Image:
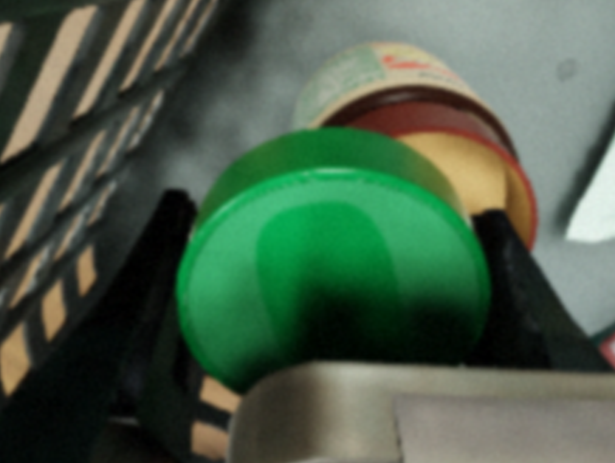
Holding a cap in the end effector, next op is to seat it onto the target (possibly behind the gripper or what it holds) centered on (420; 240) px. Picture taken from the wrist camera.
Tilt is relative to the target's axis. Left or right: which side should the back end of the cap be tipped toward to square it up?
Right
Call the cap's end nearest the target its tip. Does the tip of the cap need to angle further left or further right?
Further left
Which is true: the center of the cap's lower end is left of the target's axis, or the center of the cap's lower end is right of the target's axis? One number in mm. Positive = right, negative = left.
-21.8
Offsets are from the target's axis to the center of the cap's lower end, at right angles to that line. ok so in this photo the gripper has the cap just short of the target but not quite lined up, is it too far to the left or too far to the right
too far to the left
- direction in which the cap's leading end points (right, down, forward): [-0.05, -0.50, 0.86]
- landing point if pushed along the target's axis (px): (333, 253)
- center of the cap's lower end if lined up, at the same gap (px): (422, 246)
